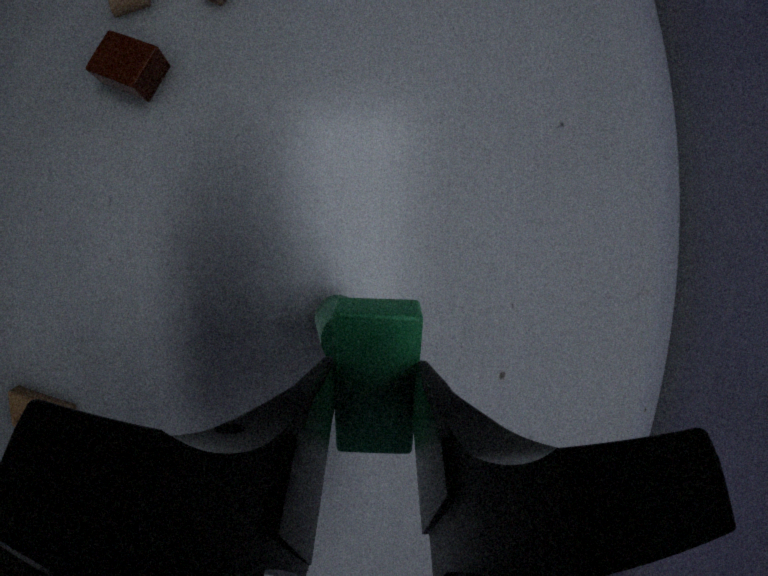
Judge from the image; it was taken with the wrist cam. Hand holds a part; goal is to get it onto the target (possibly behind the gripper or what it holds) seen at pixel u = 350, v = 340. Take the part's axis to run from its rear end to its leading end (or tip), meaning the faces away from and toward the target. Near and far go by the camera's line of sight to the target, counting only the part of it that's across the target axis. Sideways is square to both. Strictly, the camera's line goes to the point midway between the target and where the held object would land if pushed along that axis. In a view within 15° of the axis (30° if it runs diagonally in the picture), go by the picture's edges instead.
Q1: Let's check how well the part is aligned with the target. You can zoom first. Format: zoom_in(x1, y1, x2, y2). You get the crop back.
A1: zoom_in(270, 250, 480, 460)
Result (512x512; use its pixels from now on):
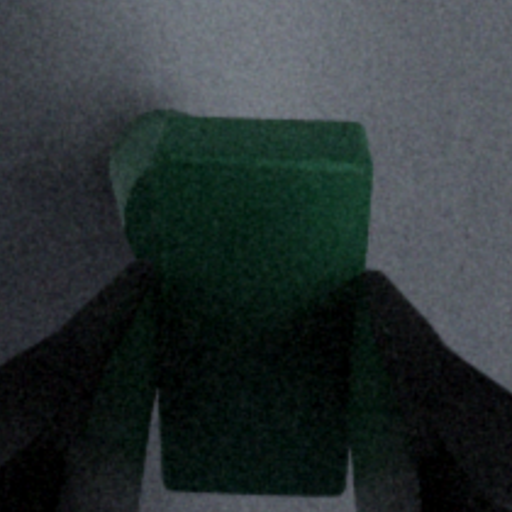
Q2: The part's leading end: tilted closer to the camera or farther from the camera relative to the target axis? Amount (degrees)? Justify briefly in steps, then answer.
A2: Leading end at (259, 292)
10 mm back along its center line: (257, 326)
If it were straight, that would be at (273, 313)
The difference has a component of 4.0 px farther from the camera
At about 6.0 px/mm, that's 4.0 / 6.0 = 0.7 mm
Its rear end leans asin(0.7 / 10) = 4° that way, so its leading end points closer to the camera
=> 4° closer
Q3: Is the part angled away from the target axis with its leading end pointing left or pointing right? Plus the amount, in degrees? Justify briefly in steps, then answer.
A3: Leading end at (259, 292)
10 mm back along its center line: (257, 326)
If it were straight, that would be at (273, 313)
The difference has a component of 20.0 px left
At about 6.61 px/mm, that's 20.0 / 6.61 = 3.0 mm
Its rear end leans asin(3.0 / 10) = 17° that way, so its leading end points right
=> 17° right
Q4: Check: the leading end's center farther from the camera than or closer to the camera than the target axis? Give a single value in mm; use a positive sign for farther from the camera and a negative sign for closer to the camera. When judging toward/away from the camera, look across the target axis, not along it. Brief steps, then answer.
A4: Leading end at (259, 292), target at (196, 219)
Gap along the axis ≈ 52.4 mm
Pushed straight on, it lands at (207, 211)
Its miss has a component of 1.0 px closer to the camera
Scale that way ≈ 4.5 px/mm
Offset = 1.0 / 4.5 = 0.2 mm
=> -0.2
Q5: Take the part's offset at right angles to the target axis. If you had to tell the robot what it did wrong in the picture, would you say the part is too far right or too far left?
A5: I'd say it's too far right.
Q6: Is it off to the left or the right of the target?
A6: right
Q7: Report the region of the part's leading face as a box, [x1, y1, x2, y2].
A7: [162, 111, 365, 438]
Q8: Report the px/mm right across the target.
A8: 4.7
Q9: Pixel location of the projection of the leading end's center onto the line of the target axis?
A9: (244, 302)
